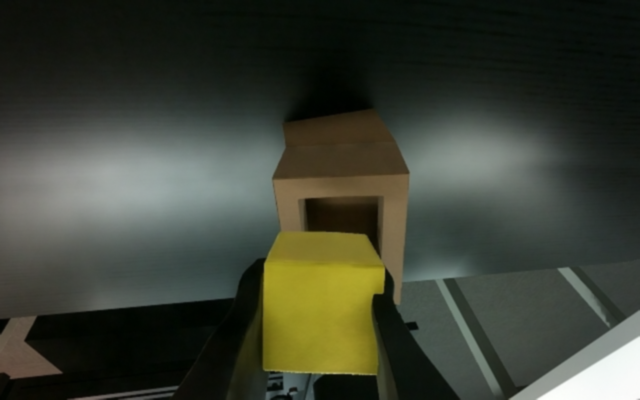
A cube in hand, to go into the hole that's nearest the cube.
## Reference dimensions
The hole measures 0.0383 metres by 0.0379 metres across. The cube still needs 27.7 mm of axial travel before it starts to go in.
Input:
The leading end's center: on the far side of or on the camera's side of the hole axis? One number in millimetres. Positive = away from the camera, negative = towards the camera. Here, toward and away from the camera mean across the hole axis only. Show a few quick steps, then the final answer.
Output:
Leading end at (321,273), hole at (341,231)
Gap along the axis ≈ 27.7 mm
Pushed straight in, it lands at (325,232)
Its miss has a component of 1.5 px away from the camera
Scale that way ≈ 1.73 px/mm
Offset = 1.5 / 1.73 = 0.9 mm
Final answer: 0.9
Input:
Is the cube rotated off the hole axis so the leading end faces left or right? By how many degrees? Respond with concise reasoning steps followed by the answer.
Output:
Leading end at (321,273)
30 mm back along its center line: (320,311)
If it were straight, that would be at (316,340)
The difference has a component of 3.0 px right
At about 3.26 px/mm, that's 3.0 / 3.26 = 0.9 mm
Its back end leans asin(0.9 / 30) = 2° that way, so its leading end points left
Final answer: 2° left
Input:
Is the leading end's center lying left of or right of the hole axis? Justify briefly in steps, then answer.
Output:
Leading end at (321,273), hole at (341,231)
Gap along the axis ≈ 27.7 mm
Pushed straight in, it lands at (325,232)
Its miss has a component of 16.7 px left
Scale that way ≈ 2.12 px/mm
Offset = 16.7 / 2.12 = 7.9 mm
Final answer: Left
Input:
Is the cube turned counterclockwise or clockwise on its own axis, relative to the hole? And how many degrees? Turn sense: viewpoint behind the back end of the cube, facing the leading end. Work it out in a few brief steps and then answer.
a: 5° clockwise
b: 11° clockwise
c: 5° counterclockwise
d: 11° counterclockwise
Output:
Across its leading end, its midline runs from (278,271) to (365,274)
Matched to the hole, that would run from (278,275) to (365,271)
So it's rolled about 5° clockwise
Final answer: a
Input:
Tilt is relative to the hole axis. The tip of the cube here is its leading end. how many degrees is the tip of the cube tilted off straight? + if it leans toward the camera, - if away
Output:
-21°
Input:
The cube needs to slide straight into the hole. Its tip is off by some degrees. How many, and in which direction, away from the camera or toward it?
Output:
21 degrees, away from the camera.
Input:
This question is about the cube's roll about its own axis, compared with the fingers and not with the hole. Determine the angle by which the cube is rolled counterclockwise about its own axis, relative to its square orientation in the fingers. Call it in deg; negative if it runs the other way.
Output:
-5
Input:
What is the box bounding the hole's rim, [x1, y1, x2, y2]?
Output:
[296, 194, 383, 263]
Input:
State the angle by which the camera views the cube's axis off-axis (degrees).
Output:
22
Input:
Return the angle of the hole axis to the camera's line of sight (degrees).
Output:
35
